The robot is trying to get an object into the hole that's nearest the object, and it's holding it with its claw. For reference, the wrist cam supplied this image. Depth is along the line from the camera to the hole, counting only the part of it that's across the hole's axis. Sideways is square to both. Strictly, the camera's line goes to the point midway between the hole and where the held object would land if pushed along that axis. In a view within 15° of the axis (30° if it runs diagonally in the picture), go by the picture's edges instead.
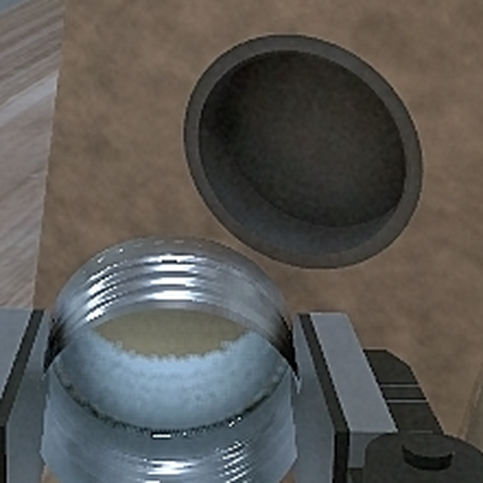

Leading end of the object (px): (170, 337)
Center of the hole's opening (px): (297, 155)
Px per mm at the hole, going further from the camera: 5.2
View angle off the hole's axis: 31°
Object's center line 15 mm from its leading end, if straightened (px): (120, 395)
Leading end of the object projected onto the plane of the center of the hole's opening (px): (267, 224)

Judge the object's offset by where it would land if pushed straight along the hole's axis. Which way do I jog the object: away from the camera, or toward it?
toward

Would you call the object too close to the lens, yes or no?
No

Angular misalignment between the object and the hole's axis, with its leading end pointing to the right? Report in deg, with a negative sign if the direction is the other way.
-22

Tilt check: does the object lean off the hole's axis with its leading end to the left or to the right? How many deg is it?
Left, 22°
